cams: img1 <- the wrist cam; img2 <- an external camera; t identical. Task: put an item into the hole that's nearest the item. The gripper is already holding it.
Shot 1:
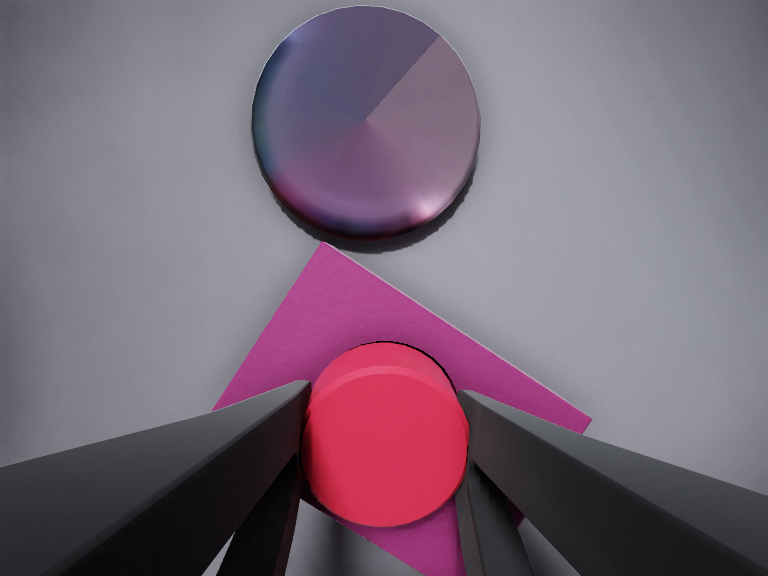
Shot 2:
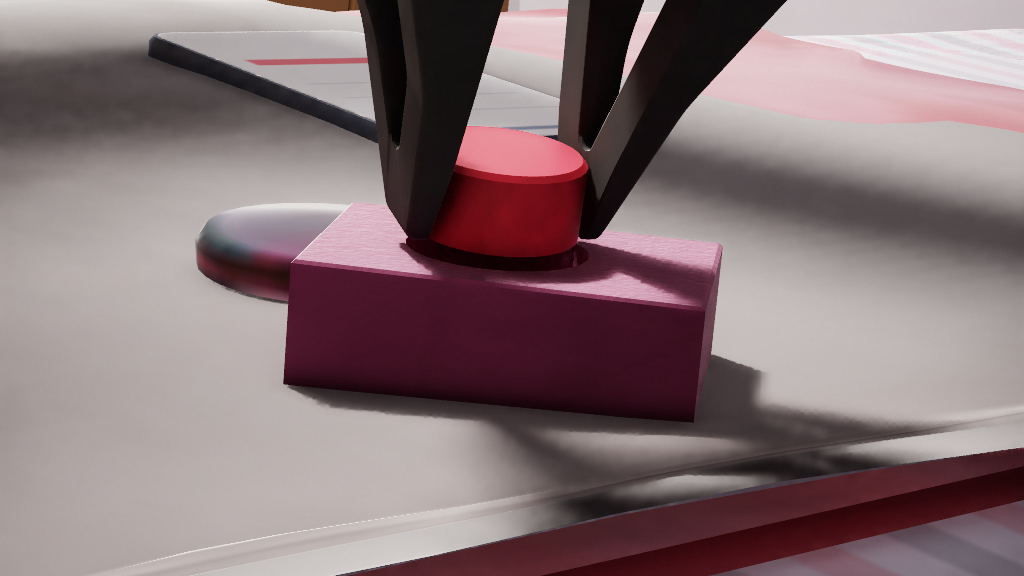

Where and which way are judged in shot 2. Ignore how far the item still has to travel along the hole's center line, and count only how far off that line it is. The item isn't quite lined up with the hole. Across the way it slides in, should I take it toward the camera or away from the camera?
toward
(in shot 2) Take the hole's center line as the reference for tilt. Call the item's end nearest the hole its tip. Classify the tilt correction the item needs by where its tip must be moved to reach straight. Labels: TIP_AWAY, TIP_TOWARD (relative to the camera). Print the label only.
TIP_TOWARD
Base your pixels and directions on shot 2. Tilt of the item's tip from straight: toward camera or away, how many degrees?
Away, 5.3°
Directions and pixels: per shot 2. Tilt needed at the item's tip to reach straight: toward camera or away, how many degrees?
Toward, 5.3°
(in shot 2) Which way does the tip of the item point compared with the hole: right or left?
Left
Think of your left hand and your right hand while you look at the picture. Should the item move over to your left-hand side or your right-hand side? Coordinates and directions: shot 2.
It should move over to the right-hand side.
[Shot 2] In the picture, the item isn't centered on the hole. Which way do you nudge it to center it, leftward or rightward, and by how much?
Rightward, 1 mm
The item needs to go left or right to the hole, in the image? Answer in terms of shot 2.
Right
